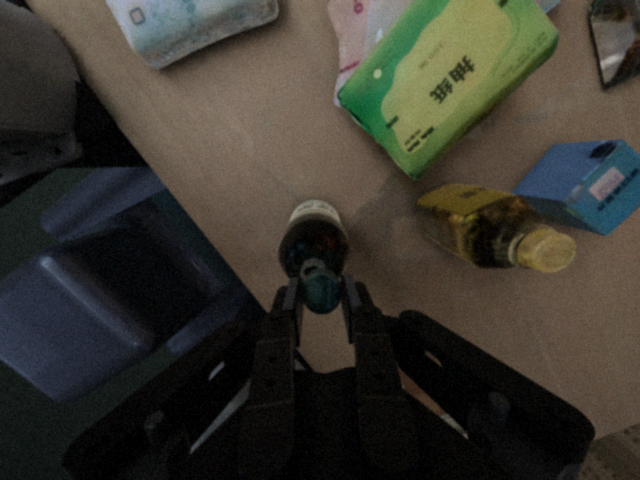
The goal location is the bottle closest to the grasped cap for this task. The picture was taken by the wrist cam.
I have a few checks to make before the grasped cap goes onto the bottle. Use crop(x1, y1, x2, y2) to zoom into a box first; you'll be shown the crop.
crop(270, 210, 370, 310)
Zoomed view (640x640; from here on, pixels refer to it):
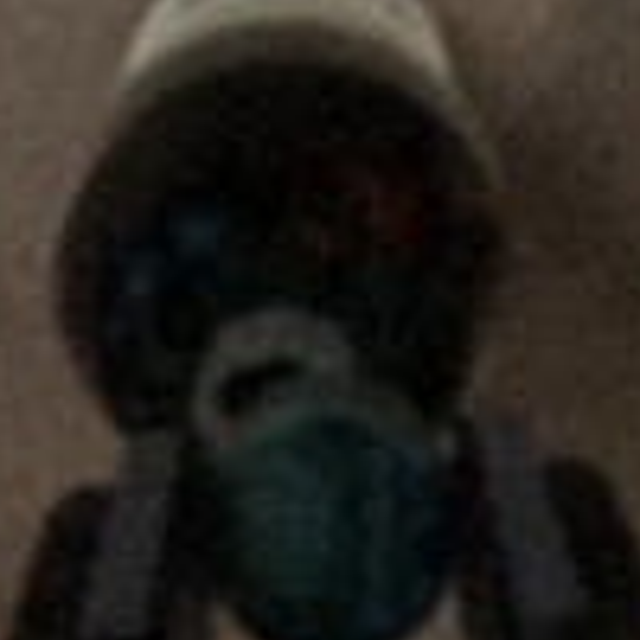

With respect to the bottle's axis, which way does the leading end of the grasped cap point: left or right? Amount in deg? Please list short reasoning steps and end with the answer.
Leading end at (329, 490)
10 mm back along its center line: (328, 522)
If it were straight, that would be at (331, 542)
The difference has a component of 2.7 px left
At about 10.87 px/mm, that's 2.7 / 10.87 = 0.2 mm
Its back end leans asin(0.2 / 10) = 1° that way, so its leading end points right
Answer: right, 1°

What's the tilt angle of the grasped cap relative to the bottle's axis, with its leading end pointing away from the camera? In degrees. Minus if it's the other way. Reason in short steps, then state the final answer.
If it were straight, the grasped cap would be seen about 28° from end-on
It's seen about 17° from end-on
Its back end leans 28 - 17 = 11° toward the camera, so its leading end points away from the camera
Answer: 11

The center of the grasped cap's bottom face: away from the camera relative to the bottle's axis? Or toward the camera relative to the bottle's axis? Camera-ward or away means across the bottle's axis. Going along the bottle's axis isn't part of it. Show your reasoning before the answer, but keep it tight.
Leading end at (329, 490), bottle at (280, 424)
Gap along the axis ≈ 21.7 mm
Pushed straight on, it lands at (326, 397)
Its miss has a component of 27.1 px toward the camera
Scale that way ≈ 8.17 px/mm
Offset = 27.1 / 8.17 = 3.3 mm
Answer: toward

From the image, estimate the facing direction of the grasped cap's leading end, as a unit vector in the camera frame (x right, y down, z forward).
[0.01, -0.10, 0.99]

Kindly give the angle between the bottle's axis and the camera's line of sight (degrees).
26°
